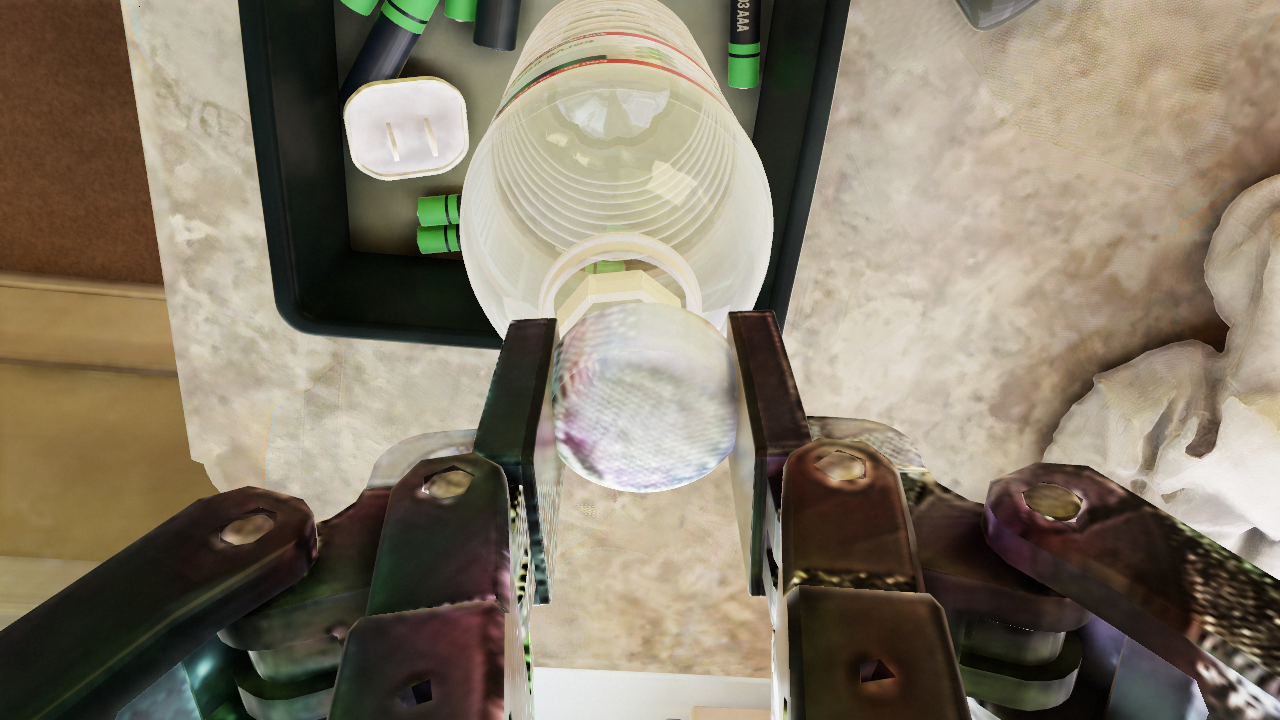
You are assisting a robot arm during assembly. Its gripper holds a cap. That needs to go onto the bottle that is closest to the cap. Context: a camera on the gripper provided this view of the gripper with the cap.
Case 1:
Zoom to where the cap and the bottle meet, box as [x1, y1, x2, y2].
[470, 200, 800, 530]
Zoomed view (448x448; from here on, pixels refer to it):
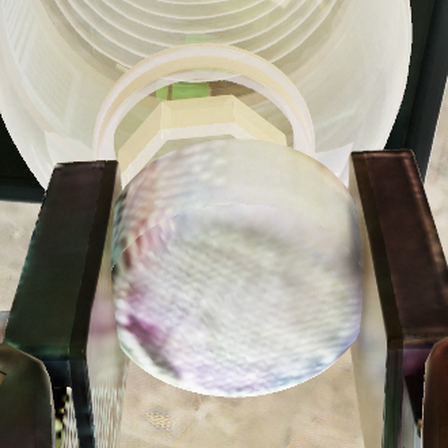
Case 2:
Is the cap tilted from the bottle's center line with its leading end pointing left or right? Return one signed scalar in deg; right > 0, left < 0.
2
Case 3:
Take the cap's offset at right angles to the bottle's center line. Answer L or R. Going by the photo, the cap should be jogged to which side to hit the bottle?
L
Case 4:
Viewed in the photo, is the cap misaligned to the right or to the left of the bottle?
Right
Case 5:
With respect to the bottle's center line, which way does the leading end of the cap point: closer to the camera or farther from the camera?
Closer
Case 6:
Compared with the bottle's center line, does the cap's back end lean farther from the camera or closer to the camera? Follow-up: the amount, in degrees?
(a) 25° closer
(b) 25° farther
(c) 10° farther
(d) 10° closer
c
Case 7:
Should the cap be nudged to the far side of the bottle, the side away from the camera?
Yes
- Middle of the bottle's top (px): (206, 203)
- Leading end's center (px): (234, 241)
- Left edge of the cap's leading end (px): (106, 246)
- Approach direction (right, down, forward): [-0.04, -0.49, 0.87]
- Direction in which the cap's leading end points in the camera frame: [-0.01, -0.63, 0.78]
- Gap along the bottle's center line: 14.7 mm
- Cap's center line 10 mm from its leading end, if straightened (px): (238, 294)
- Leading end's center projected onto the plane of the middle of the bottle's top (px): (229, 176)
